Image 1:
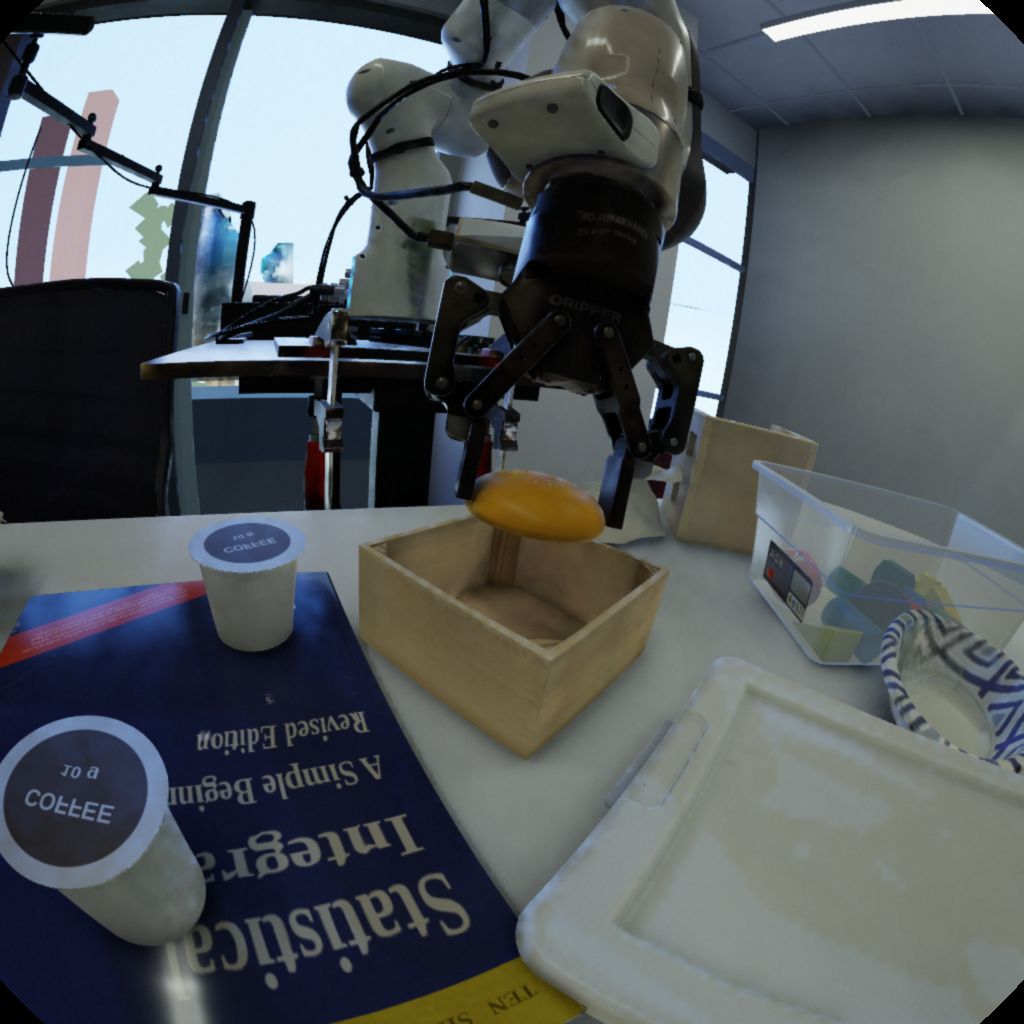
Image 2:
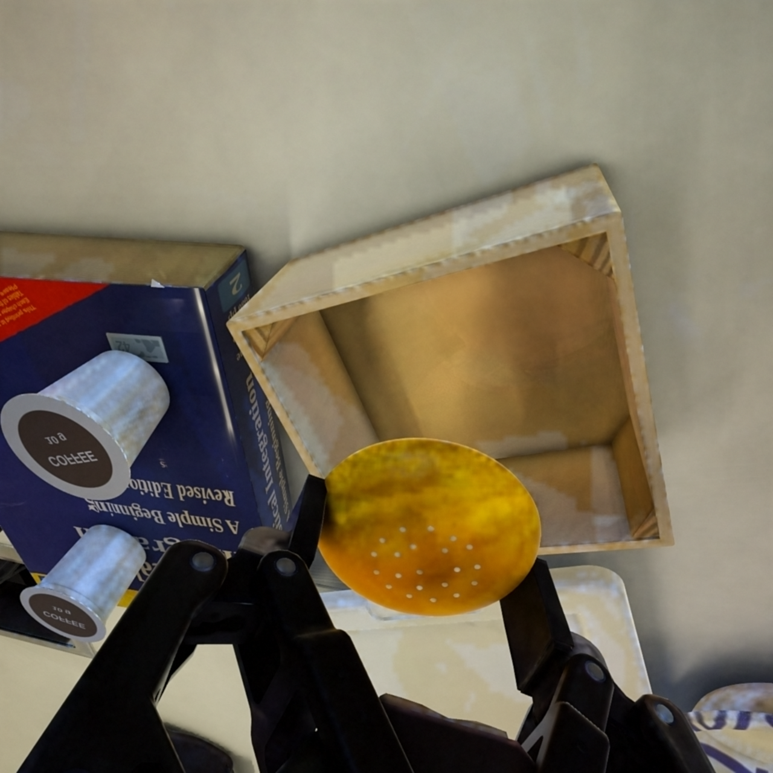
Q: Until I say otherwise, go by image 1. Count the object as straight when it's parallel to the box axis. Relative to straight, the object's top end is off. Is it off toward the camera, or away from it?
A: away
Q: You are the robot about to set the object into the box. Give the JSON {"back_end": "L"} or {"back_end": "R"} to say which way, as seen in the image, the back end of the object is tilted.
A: {"back_end": "R"}
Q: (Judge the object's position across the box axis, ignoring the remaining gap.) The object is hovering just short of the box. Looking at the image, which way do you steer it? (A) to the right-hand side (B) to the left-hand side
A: B
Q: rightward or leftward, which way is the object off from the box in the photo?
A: rightward
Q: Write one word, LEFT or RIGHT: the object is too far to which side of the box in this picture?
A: RIGHT
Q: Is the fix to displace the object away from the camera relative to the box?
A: Yes
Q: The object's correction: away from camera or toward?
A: Away from the camera.
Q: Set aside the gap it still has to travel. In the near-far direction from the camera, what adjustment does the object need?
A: Move it farther from the camera.
